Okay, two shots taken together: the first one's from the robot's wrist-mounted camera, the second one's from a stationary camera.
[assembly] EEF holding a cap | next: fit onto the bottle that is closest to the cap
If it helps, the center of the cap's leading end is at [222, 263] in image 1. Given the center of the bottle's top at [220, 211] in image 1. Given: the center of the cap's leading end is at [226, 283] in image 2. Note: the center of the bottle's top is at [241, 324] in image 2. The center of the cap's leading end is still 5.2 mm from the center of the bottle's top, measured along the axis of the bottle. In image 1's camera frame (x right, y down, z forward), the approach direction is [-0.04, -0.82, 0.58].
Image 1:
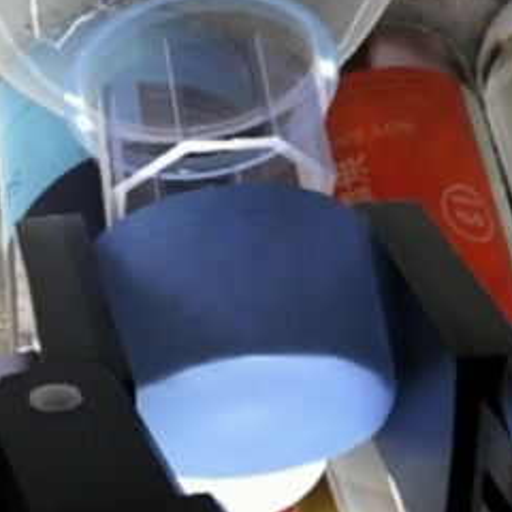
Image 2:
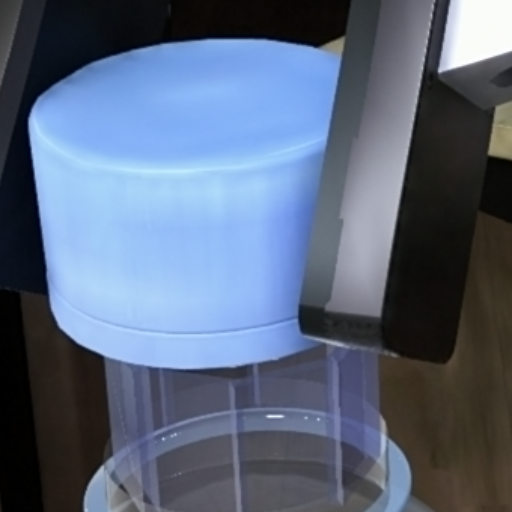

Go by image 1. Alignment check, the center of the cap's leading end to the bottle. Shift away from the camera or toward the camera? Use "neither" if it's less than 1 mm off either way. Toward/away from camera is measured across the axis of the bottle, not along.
toward

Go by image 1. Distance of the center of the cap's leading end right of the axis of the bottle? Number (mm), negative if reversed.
-0.6

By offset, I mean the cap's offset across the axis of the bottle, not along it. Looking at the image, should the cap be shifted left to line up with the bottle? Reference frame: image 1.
No

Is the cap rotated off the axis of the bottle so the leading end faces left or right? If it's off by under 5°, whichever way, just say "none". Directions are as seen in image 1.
none

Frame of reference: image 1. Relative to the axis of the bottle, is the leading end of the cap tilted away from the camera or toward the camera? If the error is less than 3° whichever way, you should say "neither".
toward

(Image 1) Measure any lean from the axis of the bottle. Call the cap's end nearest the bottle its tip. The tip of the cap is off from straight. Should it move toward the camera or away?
away

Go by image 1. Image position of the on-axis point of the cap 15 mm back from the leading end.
[242, 391]

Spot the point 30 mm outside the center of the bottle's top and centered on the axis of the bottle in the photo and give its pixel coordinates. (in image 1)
[262, 461]

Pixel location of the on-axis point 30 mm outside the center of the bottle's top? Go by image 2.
[223, 13]

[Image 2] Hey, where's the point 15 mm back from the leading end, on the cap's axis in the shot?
[211, 132]

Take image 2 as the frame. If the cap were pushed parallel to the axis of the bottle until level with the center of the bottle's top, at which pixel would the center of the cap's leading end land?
[229, 334]

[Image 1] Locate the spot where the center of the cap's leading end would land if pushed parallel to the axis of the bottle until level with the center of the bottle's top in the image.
[216, 224]
